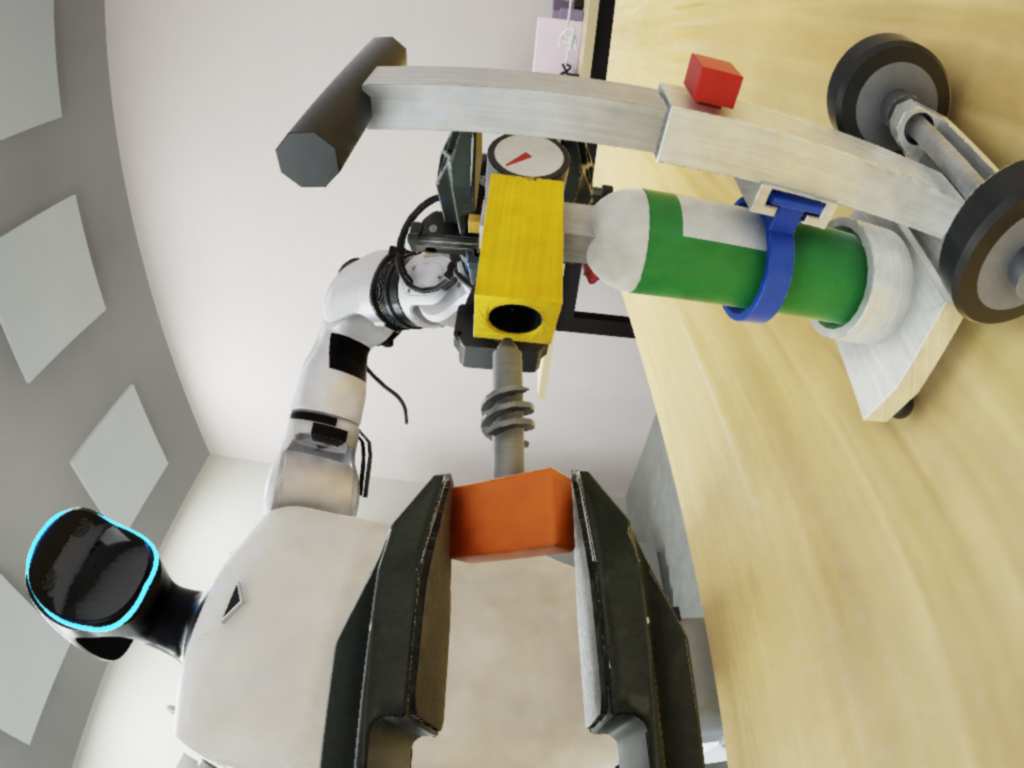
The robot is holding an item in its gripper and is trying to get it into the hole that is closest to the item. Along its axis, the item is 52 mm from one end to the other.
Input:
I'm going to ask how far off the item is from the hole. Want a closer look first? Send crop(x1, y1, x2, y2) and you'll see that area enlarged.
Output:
crop(420, 270, 630, 480)
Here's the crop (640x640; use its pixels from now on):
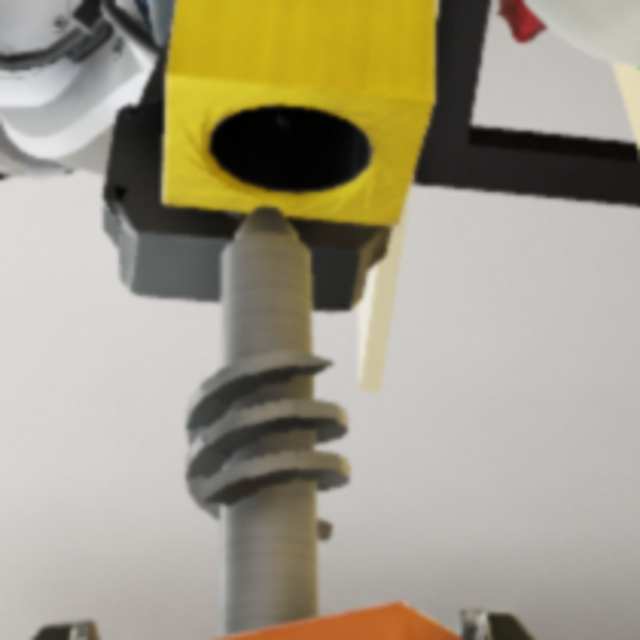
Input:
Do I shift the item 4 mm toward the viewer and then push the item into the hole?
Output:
No. Swing the item's rear end 4° to the left and 4° away from the viewer, pivoting on its leading end. Then make that move, and slide it straight in.
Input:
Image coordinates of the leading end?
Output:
(266, 212)
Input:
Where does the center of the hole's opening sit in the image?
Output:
(288, 155)
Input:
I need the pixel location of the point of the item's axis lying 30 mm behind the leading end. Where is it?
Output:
(268, 565)
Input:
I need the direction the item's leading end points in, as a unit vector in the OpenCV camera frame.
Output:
[-0.01, -0.87, 0.49]
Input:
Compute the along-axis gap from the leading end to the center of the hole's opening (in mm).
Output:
3 mm
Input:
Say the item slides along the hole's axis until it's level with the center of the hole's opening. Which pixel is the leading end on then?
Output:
(268, 179)
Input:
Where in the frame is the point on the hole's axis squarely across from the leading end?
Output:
(286, 188)
